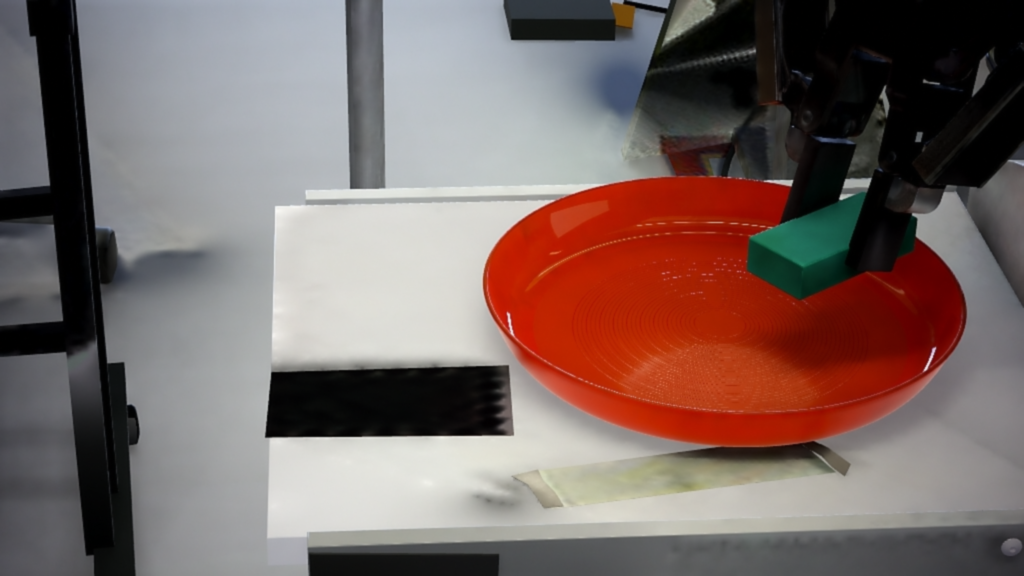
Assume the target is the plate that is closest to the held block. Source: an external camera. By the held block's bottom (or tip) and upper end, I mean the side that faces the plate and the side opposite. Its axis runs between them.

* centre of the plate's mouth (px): [724, 287]
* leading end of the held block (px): [830, 261]
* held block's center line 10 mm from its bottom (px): [833, 237]
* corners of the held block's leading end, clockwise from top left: [745, 271], [859, 223], [914, 251], [799, 301]
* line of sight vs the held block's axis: 61°
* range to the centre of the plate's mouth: 81.3 cm
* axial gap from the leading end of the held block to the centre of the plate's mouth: 22 mm
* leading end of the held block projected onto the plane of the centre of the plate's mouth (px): [825, 312]
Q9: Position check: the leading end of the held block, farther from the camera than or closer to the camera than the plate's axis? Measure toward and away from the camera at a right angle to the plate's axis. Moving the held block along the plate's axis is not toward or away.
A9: closer
